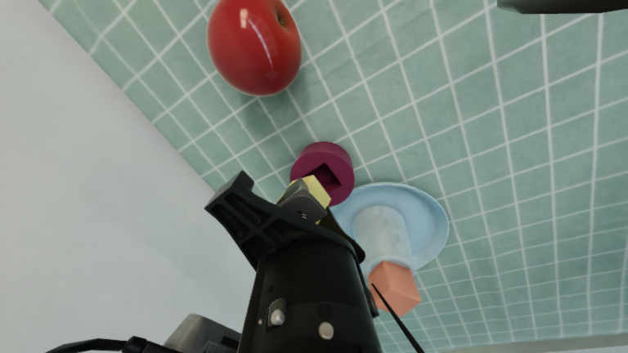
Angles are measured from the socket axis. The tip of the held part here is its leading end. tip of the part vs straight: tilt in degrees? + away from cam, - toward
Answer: -19°

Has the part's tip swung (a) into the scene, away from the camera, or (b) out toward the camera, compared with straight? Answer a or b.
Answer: b

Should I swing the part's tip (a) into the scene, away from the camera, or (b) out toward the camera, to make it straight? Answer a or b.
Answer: a

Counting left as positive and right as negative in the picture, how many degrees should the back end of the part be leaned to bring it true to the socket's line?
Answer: -17°

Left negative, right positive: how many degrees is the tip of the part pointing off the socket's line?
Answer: 17°

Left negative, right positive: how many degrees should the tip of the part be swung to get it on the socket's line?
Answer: -17°

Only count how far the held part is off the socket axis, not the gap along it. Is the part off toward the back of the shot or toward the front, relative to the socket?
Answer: Toward the front

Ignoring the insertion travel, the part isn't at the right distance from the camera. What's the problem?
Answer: It's too close to the camera.

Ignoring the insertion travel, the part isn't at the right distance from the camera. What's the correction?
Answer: Move it farther from the camera.

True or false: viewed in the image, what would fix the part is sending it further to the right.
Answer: True

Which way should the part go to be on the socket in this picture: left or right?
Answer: right

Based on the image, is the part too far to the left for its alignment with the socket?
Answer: Yes
